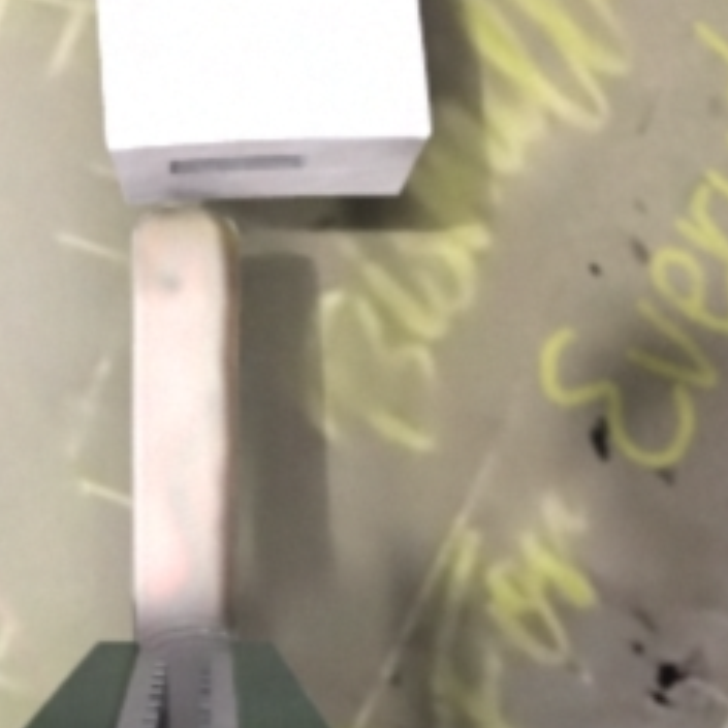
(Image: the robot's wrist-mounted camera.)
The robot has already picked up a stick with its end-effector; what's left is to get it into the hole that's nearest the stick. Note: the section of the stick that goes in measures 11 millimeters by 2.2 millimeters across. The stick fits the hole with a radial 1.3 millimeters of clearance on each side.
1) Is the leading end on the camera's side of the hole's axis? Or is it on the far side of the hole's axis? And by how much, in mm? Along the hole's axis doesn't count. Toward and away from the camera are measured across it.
Far side, 8 mm

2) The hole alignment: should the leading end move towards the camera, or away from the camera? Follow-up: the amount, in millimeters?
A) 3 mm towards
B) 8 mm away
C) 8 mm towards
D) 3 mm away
C

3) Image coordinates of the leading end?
(186, 207)

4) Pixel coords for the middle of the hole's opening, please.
(238, 163)

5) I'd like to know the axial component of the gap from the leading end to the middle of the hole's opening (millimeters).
2 mm

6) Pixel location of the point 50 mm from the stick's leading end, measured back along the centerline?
(185, 661)

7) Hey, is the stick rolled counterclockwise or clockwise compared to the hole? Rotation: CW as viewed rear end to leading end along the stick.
Clockwise

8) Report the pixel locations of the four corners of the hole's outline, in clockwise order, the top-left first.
(167, 161), (309, 154), (306, 168), (170, 174)

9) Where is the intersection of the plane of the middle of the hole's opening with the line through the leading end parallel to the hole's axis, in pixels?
(185, 188)

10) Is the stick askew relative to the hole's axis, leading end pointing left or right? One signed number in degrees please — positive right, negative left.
3.8

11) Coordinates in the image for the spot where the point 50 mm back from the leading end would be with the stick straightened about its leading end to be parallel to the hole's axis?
(216, 660)
